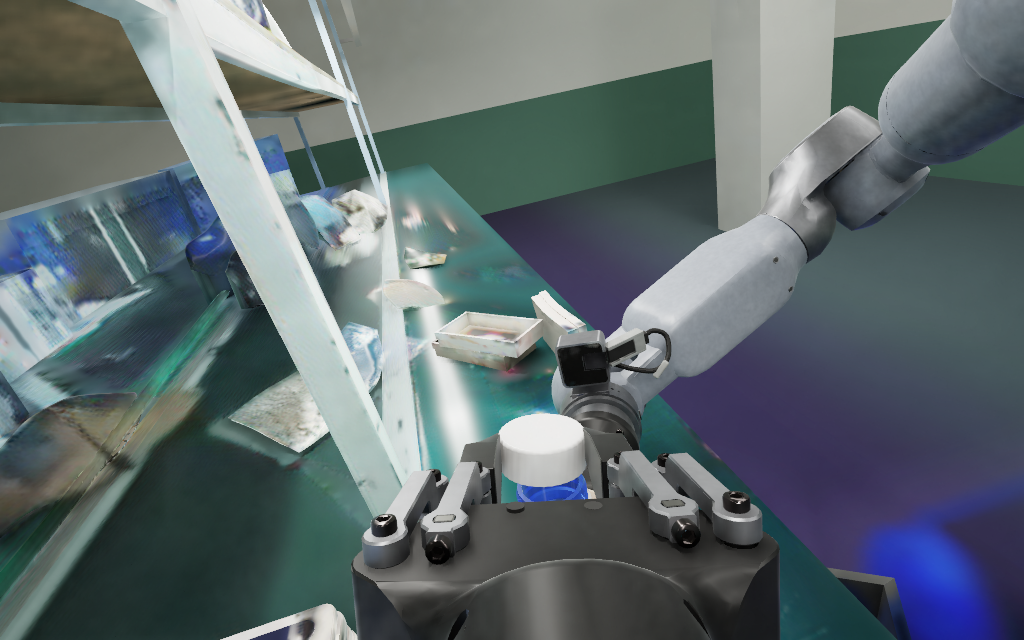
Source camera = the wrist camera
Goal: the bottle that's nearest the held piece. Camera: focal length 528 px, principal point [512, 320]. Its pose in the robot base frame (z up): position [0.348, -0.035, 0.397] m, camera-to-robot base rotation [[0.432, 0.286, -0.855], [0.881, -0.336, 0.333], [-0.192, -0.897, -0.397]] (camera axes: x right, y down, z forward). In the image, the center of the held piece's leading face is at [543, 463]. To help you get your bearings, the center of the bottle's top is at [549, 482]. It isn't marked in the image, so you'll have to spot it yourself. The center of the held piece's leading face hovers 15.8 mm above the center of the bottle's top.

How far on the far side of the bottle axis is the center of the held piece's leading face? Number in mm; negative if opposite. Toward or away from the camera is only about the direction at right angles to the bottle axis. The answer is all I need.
-6
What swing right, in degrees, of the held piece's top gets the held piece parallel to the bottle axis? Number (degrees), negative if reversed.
-8
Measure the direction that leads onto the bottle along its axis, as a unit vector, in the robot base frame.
[0.00, 0.00, -1.00]
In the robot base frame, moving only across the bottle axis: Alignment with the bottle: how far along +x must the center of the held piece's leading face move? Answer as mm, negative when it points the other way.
-5
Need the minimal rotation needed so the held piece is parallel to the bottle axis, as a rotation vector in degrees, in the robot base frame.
[11, 6, 0]
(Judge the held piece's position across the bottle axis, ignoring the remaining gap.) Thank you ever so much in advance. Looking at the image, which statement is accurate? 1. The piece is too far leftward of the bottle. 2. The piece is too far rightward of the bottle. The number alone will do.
1
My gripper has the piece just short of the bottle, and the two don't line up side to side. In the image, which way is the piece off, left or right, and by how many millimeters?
Left, 1 mm
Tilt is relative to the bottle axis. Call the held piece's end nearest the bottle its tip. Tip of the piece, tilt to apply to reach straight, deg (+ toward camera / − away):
-9°
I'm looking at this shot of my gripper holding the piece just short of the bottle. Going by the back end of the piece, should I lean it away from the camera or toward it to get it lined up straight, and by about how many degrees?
Toward the camera, 9°
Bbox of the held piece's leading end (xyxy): [500, 443, 586, 487]
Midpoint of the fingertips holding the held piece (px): [541, 436]
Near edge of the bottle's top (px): [555, 506]
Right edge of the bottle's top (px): [582, 475]
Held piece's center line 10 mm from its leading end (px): [541, 442]
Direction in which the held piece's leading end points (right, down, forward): [0.07, 0.97, 0.24]
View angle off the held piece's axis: 60 degrees
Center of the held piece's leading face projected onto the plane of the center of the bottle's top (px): [549, 491]
